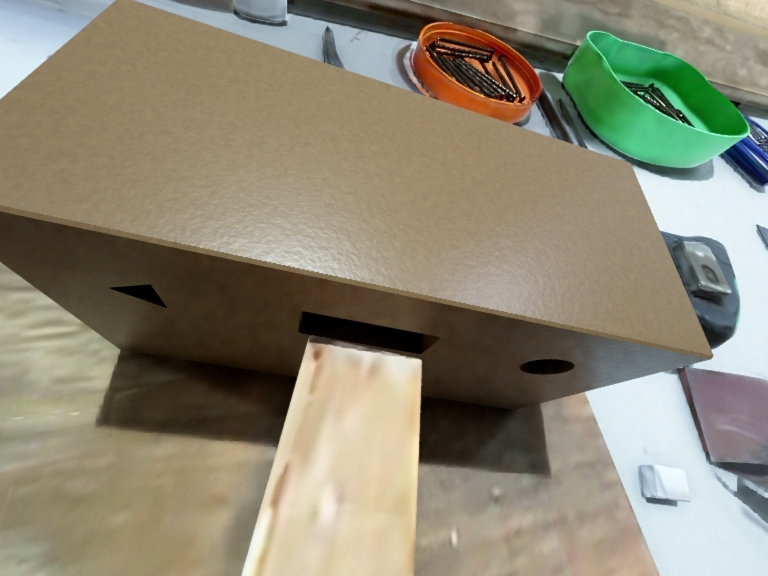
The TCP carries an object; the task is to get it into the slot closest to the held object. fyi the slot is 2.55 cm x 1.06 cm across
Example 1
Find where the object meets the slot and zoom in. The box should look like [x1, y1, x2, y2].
[190, 240, 500, 550]
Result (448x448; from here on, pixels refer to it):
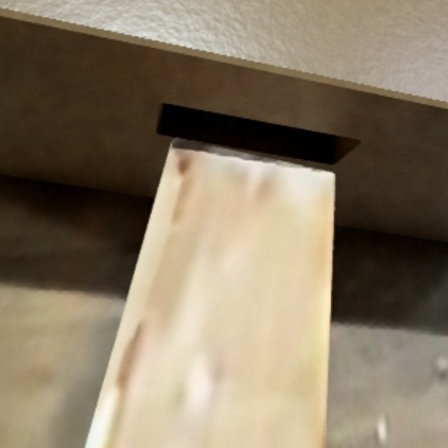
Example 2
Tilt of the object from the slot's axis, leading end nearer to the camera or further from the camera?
Further
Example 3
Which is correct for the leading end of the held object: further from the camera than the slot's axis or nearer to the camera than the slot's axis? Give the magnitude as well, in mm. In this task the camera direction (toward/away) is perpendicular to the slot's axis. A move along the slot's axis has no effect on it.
0 mm
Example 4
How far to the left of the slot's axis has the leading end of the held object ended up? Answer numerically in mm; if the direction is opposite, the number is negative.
0
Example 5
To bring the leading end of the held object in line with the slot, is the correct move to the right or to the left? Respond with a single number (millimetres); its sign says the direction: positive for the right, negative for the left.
0
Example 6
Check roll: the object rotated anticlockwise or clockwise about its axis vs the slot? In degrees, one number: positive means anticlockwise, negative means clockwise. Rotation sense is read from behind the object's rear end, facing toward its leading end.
0.6
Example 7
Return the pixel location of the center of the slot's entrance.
(256,137)
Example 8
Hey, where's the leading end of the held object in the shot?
(252,163)
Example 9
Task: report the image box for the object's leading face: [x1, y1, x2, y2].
[169, 134, 336, 188]
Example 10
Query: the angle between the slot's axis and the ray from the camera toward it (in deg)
68.3°
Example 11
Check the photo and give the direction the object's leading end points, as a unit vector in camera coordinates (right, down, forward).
[0.10, -0.78, 0.62]
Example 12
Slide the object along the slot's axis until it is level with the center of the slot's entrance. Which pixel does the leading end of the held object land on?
(255,135)
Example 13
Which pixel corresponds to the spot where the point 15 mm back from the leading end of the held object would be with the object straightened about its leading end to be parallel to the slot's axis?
(236,295)
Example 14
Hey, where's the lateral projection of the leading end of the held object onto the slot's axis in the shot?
(252,164)
